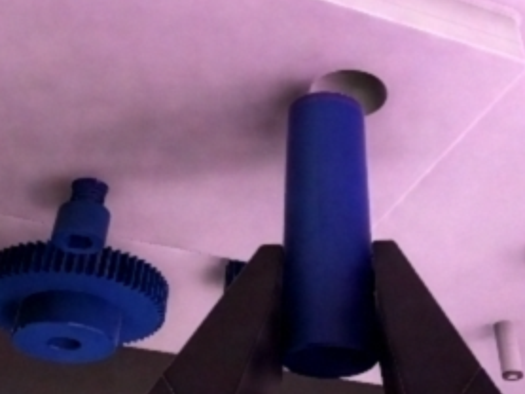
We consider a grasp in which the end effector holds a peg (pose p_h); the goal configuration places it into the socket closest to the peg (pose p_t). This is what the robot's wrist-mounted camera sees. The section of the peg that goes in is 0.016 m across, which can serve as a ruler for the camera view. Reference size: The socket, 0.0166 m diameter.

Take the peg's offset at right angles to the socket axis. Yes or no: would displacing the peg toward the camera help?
No

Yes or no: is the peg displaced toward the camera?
Yes

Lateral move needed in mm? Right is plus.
4.8 mm

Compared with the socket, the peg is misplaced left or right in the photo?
Left

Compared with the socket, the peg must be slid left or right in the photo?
Right
